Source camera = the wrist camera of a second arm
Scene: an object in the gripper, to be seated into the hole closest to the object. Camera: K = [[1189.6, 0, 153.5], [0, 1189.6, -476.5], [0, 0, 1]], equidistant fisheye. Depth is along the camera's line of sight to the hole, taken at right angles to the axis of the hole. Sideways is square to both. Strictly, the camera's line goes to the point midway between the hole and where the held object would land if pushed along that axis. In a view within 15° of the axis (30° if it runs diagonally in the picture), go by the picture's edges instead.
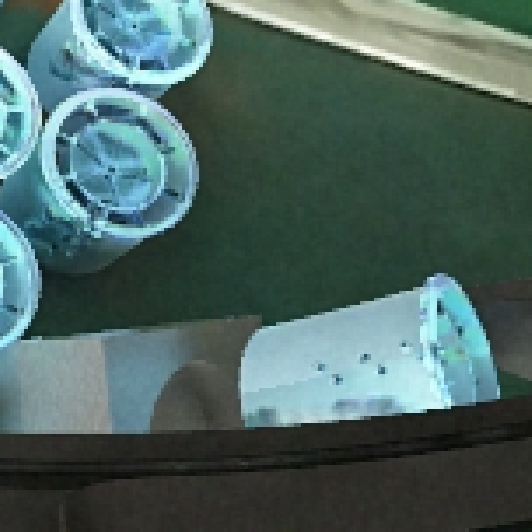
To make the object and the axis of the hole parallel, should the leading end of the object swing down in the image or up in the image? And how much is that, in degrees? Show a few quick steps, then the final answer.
Leading end at [282, 409]
50 mm back along its center line: [452, 370]
If it were straight, that would be at [449, 392]
The difference has a component of 22.6 px up in the image
At about 3.51 px/mm, that's 22.6 / 3.51 = 6.4 mm
Its rear end leans asin(6.4 / 50) = 7° that way, so its leading end points down in the image
Answer: 7 degrees up

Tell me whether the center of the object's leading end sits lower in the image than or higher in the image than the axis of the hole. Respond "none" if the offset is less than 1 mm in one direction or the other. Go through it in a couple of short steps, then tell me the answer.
Leading end at [282, 409], hole at [203, 446]
Gap along the axis ≈ 24.9 mm
Pushed straight in, it lands at [207, 413]
Its miss has a component of 33.4 px up in the image
Scale that way ≈ 3.19 px/mm
Offset = 33.4 / 3.19 = 10.5 mm
Answer: higher

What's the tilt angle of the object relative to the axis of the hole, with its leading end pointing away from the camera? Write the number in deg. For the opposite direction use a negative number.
-5

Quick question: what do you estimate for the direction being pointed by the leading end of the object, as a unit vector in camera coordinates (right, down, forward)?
[-0.85, 0.45, 0.27]

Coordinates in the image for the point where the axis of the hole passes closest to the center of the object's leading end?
[280, 444]
